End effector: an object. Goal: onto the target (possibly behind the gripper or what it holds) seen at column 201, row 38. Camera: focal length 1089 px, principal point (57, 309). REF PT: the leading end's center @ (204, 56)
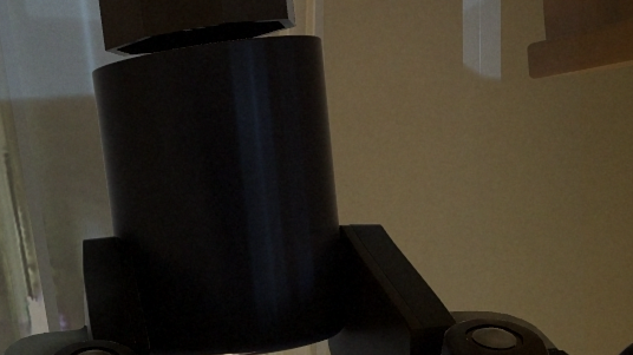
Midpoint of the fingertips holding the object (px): (226, 291)
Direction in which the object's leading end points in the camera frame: [-0.13, -0.99, -0.11]
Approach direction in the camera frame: [-0.14, -0.98, -0.11]
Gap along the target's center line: 2.5 mm
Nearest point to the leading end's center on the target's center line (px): (203, 55)
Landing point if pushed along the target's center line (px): (202, 40)

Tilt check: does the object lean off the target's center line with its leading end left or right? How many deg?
Right, 0.4°

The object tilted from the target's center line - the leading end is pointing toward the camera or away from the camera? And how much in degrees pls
Away, 0.1°
